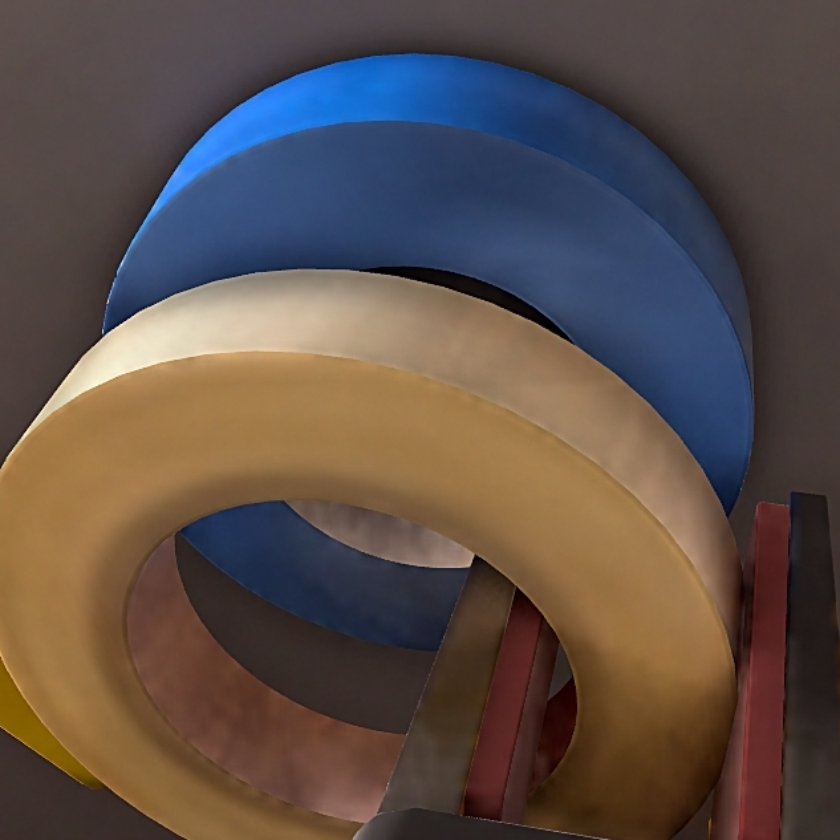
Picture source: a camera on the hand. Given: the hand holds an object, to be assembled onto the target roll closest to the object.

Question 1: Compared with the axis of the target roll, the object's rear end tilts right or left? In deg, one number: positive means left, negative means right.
4

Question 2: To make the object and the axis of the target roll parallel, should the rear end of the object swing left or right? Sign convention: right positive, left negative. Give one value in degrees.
4

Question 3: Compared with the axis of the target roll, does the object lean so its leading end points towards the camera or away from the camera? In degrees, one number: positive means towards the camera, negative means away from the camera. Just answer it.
-1

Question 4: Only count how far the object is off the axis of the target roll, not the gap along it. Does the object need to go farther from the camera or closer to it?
Closer to the camera, by 5.0 mm.

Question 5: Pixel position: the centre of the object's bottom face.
(381, 590)

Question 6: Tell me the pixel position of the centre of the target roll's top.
(423, 433)

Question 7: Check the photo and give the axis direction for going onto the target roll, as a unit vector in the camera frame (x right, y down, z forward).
[0.11, -0.70, 0.70]

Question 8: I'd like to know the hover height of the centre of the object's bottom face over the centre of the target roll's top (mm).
19.9 mm

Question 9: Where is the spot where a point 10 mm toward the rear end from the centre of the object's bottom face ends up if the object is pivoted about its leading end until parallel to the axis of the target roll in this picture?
(363, 662)

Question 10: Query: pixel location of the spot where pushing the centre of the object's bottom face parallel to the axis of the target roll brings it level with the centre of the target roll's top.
(413, 466)

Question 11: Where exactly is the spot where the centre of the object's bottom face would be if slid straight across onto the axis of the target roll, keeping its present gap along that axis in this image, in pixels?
(392, 556)
